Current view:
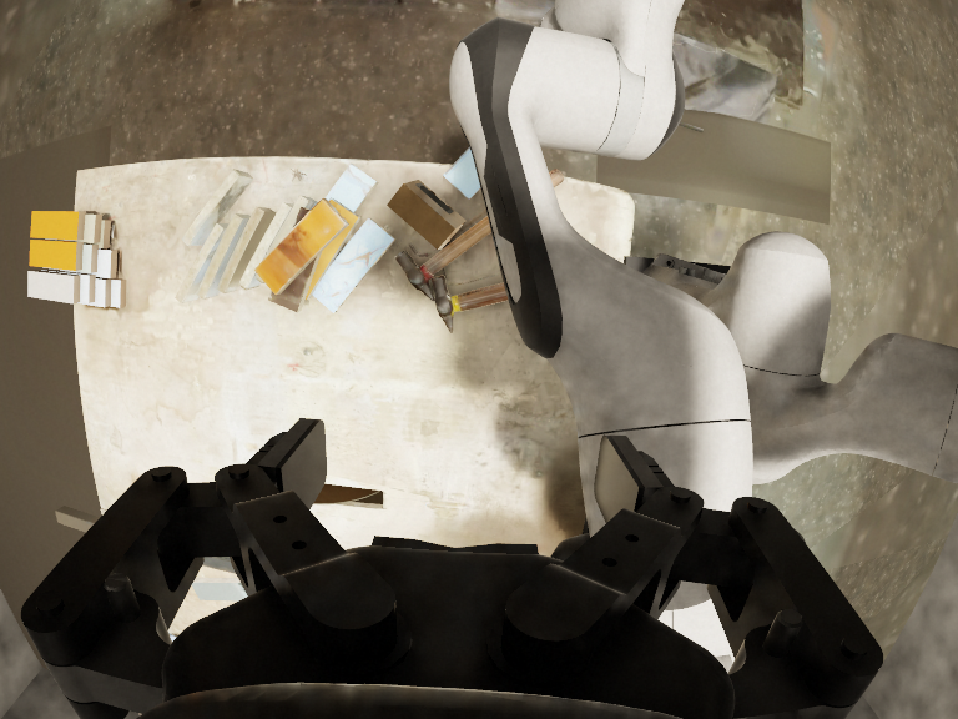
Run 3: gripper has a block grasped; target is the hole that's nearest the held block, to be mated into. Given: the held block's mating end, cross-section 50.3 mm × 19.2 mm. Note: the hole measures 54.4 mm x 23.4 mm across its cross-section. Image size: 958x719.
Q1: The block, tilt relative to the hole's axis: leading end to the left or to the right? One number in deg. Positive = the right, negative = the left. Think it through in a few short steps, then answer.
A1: Leading end at [457, 186]
30 mm back along its center line: [471, 171]
If it were straight, that would be at [471, 171]
The difference has a component of 1.0 px to the right
At about 0.71 px/mm, that's 1.0 / 0.71 = 1.4 mm
Its tail end leans asin(1.4 / 30) = 3° that way, so its leading end points to the left
Final answer: -3
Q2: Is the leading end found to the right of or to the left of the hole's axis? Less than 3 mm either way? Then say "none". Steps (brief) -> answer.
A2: Leading end at [457, 186], hole at [434, 198]
Gap along the axis ≈ 32.4 mm
Pushed straight in, it lands at [443, 203]
Its miss has a component of 10.0 px to the right
Scale that way ≈ 0.7 px/mm
Offset = 10.0 / 0.7 = 14.3 mm
Final answer: right
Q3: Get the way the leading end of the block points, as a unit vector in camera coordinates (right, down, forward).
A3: [-0.67, 0.59, 0.45]
